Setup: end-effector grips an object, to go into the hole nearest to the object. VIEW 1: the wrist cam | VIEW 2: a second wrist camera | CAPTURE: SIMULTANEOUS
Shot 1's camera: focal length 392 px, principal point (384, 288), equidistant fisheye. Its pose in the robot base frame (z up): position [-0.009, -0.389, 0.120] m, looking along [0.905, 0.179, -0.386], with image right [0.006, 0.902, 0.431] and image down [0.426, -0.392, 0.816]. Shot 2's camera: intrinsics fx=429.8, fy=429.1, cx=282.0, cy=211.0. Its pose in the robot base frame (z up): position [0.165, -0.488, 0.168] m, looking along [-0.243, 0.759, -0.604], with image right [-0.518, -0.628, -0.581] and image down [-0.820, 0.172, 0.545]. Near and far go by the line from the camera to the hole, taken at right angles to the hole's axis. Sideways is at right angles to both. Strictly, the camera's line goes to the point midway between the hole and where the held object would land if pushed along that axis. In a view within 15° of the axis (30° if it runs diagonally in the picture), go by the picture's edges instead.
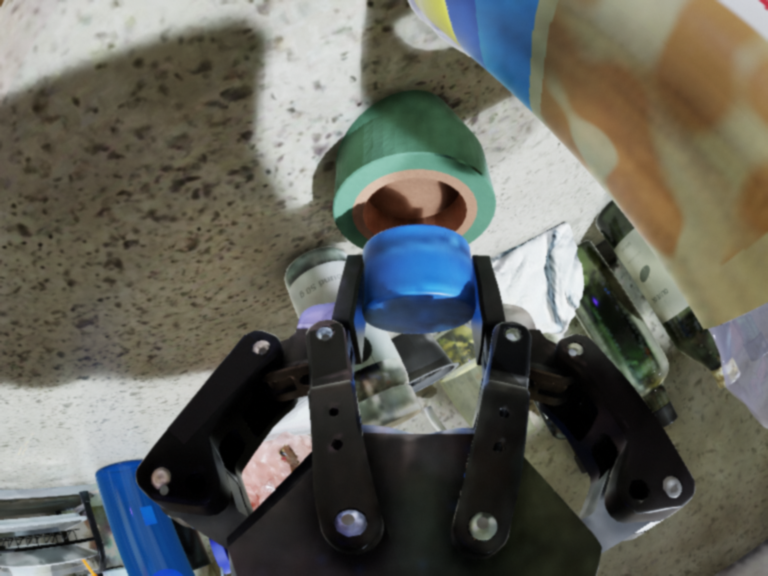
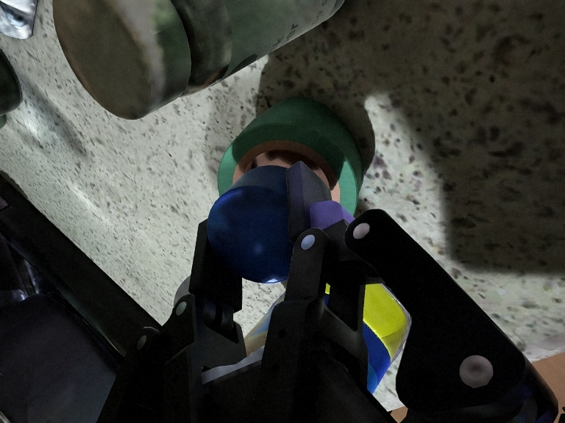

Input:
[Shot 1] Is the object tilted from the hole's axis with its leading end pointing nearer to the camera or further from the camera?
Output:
nearer
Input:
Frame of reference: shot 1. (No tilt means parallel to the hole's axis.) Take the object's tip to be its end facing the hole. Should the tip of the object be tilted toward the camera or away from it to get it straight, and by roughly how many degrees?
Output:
Away from the camera, 6°
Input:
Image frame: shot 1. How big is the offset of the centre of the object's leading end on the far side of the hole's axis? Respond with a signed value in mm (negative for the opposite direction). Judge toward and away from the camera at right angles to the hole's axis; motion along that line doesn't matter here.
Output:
0
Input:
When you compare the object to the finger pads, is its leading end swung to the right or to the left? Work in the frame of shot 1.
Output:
left
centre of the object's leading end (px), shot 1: (416, 252)
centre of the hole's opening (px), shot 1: (415, 215)
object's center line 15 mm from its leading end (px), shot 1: (417, 287)
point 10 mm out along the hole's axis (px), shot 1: (416, 234)
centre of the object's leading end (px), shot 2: (276, 210)
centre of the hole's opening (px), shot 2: (285, 192)
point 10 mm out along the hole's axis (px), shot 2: (280, 202)
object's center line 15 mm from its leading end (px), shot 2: (266, 225)
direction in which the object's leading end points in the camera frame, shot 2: [0.27, -0.40, 0.88]
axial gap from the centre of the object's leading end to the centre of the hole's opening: 18 mm
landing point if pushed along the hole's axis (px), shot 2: (285, 191)
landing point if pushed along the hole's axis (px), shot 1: (413, 215)
